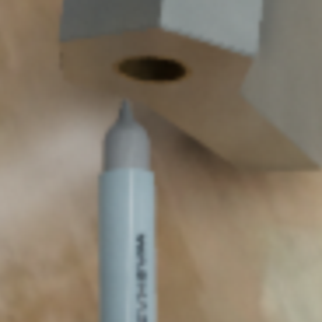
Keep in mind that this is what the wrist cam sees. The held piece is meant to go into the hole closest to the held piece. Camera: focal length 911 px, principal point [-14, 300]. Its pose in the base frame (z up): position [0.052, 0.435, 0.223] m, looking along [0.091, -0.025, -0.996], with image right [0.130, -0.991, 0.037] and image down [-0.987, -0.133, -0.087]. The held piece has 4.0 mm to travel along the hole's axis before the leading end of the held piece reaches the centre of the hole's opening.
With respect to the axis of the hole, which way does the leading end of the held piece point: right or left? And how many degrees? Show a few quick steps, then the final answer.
Leading end at [125, 100]
30 mm back along its center line: [126, 255]
If it were straight, that would be at [106, 255]
The difference has a component of 19.5 px right
At about 5.4 px/mm, that's 19.5 / 5.4 = 3.6 mm
Its tail end leans asin(3.6 / 30) = 7° that way, so its leading end points left
So: Left, 7°
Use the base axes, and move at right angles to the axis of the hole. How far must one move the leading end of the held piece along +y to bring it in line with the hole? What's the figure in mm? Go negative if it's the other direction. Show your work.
Move right ≈ 4.3 mm, along [0.00, -0.99, 0.16]
Move farther from the camera ≈ -6.4 mm, along [0.00, -0.16, -0.99]
y: 4.3 × -0.99 + -6.4 × -0.16 = -3.2 mm
So: -3.2
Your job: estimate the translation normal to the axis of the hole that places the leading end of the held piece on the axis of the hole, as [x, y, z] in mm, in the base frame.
[0.0, -3.2, 7.0]
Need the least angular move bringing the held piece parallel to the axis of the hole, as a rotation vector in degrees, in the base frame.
[0, -2, -7]
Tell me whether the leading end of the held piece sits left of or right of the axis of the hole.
Left
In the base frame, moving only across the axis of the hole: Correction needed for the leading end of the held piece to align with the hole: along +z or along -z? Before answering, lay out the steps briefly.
Move right ≈ 4.3 mm, along [0.00, -0.99, 0.16]
Move farther from the camera ≈ -6.4 mm, along [0.00, -0.16, -0.99]
z: 4.3 × 0.16 + -6.4 × -0.99 = 7.0 mm
So: +z
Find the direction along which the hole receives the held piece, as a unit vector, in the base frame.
[1.00, 0.00, 0.00]
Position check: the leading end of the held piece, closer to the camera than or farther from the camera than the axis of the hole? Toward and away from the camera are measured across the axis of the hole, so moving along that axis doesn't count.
Farther
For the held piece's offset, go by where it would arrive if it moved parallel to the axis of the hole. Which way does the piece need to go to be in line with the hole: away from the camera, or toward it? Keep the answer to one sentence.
It needs to go toward the camera.
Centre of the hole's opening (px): [152, 70]
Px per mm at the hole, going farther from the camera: 2.0
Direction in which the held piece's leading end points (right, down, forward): [0.01, -0.99, 0.12]
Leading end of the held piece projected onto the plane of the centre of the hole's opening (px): [127, 80]
